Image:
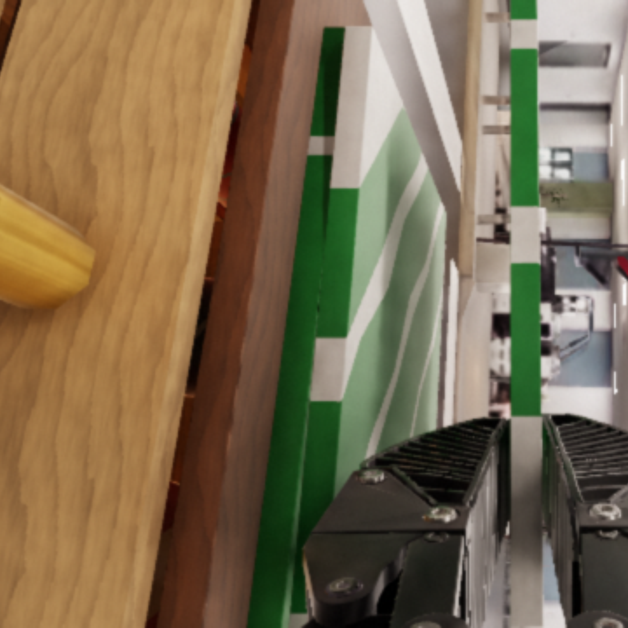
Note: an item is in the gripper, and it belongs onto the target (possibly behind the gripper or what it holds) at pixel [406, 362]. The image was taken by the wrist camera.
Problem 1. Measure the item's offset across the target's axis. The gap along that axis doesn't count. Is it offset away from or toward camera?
Away
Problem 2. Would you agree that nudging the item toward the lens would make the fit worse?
No
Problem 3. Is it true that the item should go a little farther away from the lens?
No
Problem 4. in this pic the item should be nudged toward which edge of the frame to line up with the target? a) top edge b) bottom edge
b
